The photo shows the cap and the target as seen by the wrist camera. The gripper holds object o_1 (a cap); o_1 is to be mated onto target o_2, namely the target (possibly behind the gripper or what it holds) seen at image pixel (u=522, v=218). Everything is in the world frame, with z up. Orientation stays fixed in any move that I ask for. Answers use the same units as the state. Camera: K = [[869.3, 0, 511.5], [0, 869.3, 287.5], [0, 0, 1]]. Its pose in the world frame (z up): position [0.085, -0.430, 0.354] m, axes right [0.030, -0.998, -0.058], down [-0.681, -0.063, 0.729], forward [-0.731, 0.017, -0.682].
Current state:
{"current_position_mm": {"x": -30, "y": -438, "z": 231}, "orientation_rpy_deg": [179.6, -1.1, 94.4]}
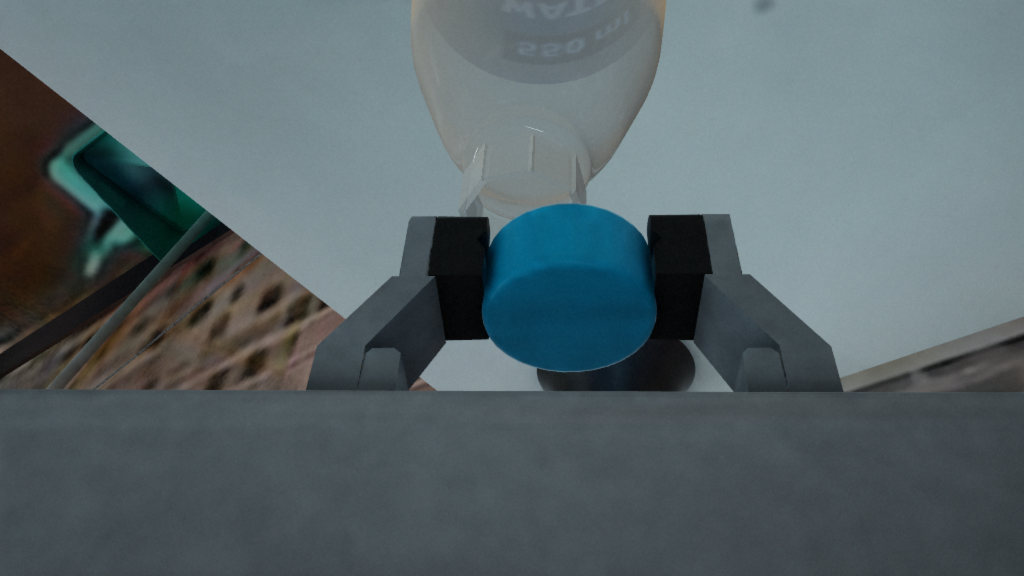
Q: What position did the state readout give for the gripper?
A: {"x": -30, "y": -438, "z": 231}
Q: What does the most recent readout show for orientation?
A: [179.6, -1.1, 94.4]
